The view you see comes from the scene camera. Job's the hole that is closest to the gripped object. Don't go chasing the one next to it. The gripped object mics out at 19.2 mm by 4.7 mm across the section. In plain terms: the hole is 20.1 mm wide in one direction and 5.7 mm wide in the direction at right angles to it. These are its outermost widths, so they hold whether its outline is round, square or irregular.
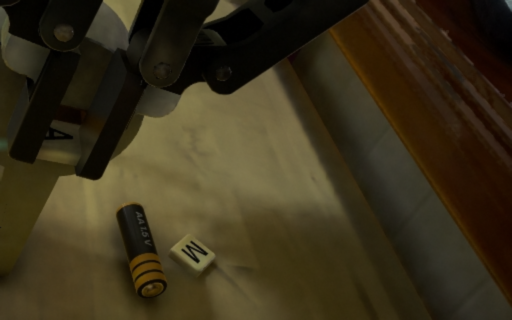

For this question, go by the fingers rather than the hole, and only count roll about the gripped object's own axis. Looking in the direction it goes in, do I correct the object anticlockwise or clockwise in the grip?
clockwise

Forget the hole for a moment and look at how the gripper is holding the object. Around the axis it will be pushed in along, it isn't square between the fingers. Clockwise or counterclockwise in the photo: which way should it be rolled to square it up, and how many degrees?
clockwise, 6 degrees

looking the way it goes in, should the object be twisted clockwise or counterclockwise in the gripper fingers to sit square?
clockwise

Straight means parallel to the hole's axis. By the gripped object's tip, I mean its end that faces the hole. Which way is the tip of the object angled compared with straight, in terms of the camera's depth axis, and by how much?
Away from the camera, 6°

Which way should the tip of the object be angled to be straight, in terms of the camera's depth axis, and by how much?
Toward the camera, 6°

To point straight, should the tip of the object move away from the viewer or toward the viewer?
toward

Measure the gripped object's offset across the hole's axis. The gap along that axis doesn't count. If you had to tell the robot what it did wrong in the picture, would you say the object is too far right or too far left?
I'd say it's too far left.

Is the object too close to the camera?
No.

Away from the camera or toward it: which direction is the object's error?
Away from the camera.
